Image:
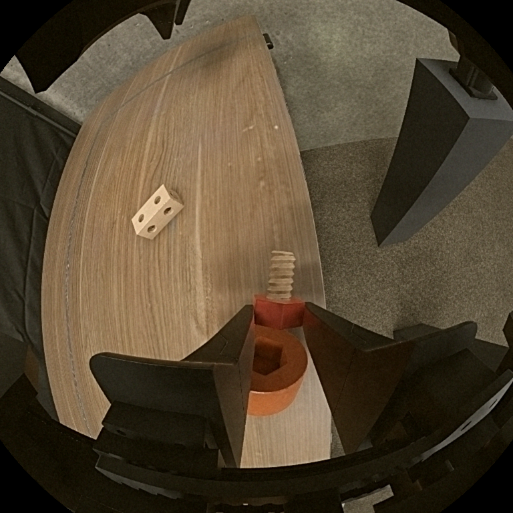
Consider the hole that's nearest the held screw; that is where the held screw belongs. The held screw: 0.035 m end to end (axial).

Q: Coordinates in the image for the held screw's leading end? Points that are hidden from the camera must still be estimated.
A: (275, 321)
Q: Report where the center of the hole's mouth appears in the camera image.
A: (262, 354)
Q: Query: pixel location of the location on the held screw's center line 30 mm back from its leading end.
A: (282, 262)
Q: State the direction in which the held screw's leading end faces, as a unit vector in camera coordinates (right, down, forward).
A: [-0.10, 0.99, -0.01]
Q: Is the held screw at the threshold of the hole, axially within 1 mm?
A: no
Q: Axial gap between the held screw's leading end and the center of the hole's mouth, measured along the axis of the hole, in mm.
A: 33.7 mm
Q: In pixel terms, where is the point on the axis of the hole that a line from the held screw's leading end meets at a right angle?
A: (267, 313)
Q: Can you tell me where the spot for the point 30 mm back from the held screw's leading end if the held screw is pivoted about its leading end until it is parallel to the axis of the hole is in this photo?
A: (282, 269)
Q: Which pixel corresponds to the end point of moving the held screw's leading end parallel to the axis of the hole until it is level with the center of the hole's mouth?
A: (269, 362)
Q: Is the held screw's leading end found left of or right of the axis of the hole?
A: right
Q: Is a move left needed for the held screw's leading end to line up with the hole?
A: yes
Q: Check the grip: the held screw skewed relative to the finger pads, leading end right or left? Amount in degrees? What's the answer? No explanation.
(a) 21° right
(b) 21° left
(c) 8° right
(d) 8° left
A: d
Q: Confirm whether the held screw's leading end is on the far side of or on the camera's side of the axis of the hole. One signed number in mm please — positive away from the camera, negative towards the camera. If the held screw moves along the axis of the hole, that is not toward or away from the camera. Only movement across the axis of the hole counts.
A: -5.7
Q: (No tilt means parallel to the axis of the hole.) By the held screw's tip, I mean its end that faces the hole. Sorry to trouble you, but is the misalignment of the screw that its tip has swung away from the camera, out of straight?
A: No
